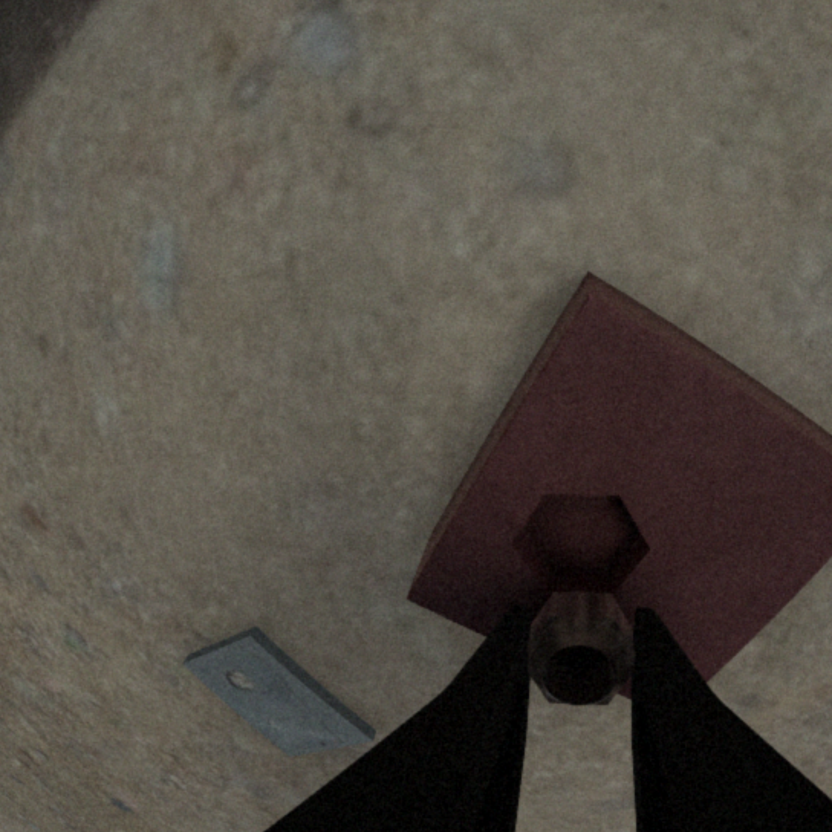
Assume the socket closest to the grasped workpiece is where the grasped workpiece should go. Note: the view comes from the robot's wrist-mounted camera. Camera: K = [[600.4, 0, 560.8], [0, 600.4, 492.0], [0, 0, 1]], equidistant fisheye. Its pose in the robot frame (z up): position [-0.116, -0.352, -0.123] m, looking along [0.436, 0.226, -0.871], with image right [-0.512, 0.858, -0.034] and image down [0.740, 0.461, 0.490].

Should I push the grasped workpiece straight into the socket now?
No. Tilt the grasped workpiece's back end 12° to the far side, pivoting on its leading end. Shift the grasped workpiece 15 mm to the near side. Then guide it straight in.
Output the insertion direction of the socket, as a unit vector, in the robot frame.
[0.00, 0.00, -1.00]
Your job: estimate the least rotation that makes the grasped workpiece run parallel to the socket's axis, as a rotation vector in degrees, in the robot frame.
[-7, 10, 0]
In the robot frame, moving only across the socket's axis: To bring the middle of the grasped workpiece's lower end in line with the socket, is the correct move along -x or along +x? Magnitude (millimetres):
-x, 13 mm
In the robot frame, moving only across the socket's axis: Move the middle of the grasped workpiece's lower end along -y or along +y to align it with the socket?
-y
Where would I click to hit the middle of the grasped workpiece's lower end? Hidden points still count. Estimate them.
(580, 632)
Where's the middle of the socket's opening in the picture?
(581, 546)
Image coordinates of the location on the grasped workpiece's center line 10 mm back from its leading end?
(580, 659)
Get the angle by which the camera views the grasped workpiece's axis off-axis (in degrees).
30°
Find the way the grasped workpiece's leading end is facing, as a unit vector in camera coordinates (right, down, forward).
[0.04, -0.29, 0.96]
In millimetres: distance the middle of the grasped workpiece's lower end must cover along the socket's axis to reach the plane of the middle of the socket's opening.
8 mm
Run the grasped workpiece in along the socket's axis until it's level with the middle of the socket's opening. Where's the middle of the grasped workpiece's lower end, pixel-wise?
(581, 605)
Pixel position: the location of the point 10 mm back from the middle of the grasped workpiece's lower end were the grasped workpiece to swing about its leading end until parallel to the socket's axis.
(580, 668)
